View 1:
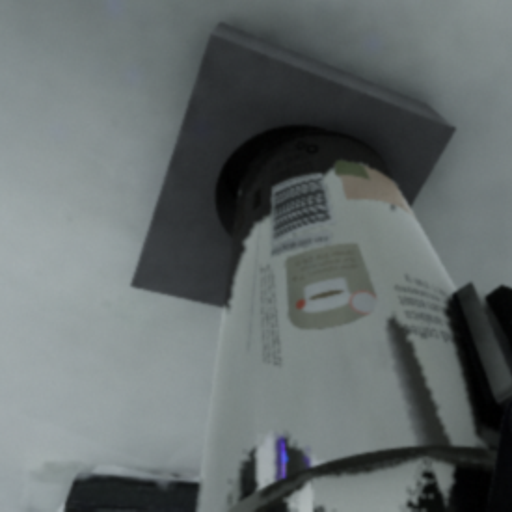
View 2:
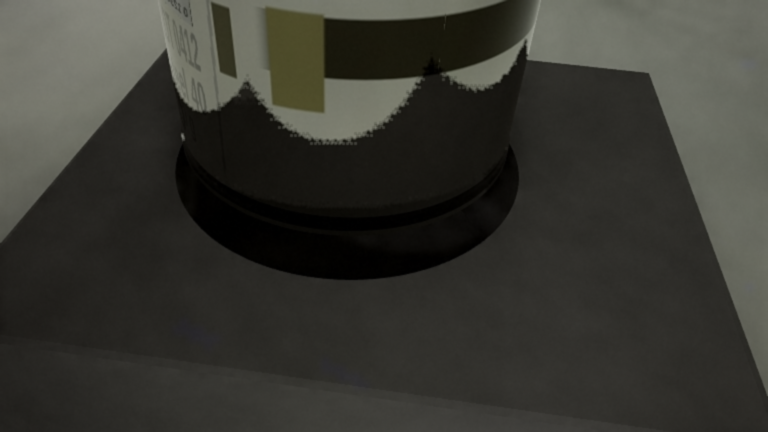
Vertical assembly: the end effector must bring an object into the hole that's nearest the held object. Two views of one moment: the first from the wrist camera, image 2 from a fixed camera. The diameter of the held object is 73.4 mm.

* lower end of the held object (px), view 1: (316, 202)
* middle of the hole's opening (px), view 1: (295, 199)
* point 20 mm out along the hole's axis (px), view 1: (299, 224)
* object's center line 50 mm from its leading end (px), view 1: (331, 280)
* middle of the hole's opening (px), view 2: (350, 155)
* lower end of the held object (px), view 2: (348, 124)
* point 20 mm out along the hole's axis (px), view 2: (351, 74)
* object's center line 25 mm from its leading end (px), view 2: (350, 22)
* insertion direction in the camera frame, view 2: [-0.05, 0.74, 0.67]
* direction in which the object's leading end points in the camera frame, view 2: [-0.06, 0.74, 0.67]
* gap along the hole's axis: 2 mm
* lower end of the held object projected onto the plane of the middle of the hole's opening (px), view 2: (348, 130)
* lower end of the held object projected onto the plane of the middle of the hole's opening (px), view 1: (316, 201)
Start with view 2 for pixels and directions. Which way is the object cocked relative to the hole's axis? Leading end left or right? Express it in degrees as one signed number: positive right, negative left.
0
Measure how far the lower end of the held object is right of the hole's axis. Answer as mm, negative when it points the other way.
-1
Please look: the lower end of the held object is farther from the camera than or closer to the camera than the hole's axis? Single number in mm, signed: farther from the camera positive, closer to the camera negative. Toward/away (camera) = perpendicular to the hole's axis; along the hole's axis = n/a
10
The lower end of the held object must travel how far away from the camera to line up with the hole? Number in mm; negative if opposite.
-10
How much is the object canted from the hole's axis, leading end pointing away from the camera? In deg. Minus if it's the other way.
1
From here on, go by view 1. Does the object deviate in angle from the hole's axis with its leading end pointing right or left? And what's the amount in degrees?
right, 1°
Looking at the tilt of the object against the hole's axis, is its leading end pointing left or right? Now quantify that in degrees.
right, 1°
